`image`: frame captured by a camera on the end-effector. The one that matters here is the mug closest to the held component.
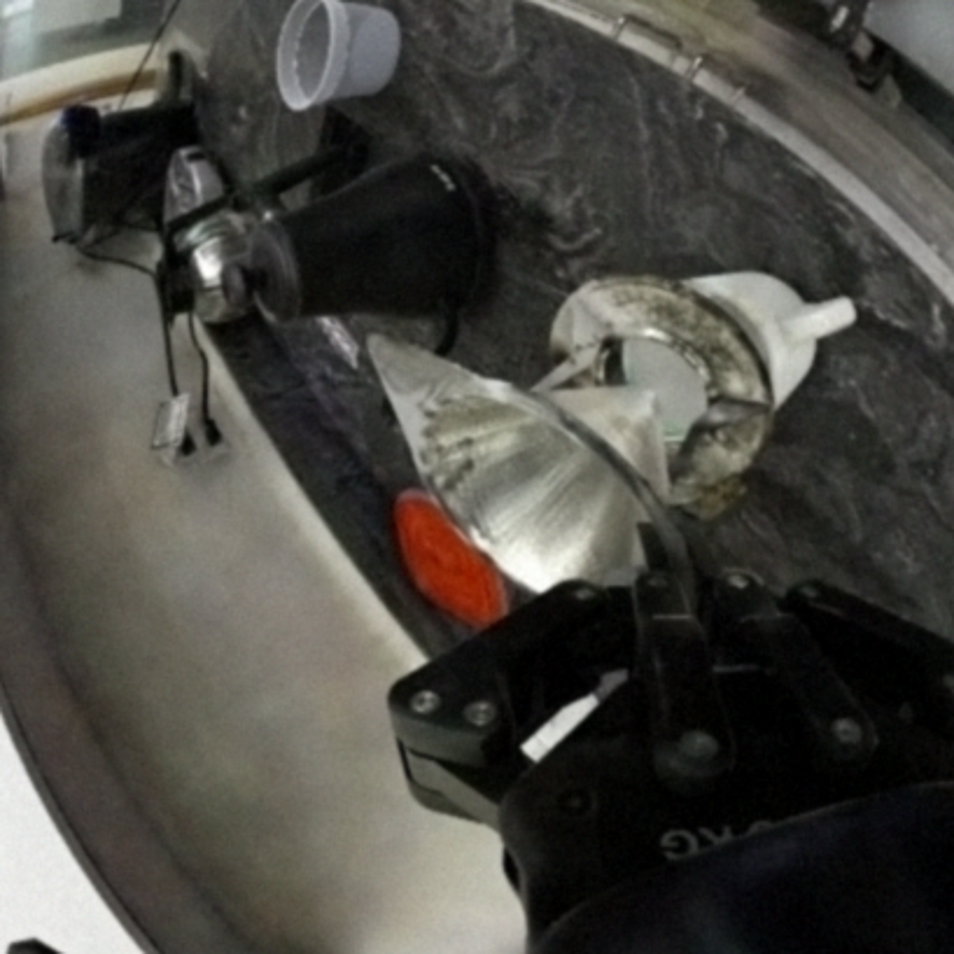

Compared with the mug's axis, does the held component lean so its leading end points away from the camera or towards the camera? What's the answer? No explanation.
towards
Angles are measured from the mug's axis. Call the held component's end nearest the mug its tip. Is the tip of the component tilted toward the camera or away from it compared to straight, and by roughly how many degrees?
Toward the camera, 6°
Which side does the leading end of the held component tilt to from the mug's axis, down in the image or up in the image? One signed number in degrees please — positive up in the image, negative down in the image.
13
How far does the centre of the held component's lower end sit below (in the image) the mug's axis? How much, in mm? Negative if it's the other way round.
-1.0
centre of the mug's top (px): (694, 368)
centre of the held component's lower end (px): (655, 388)
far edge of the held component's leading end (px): (584, 427)
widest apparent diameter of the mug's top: 174 px
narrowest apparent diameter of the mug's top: 148 px
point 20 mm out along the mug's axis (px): (674, 380)
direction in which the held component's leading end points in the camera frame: [0.56, -0.66, 0.51]
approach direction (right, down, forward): [0.63, -0.45, 0.63]
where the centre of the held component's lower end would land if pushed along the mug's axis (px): (691, 367)
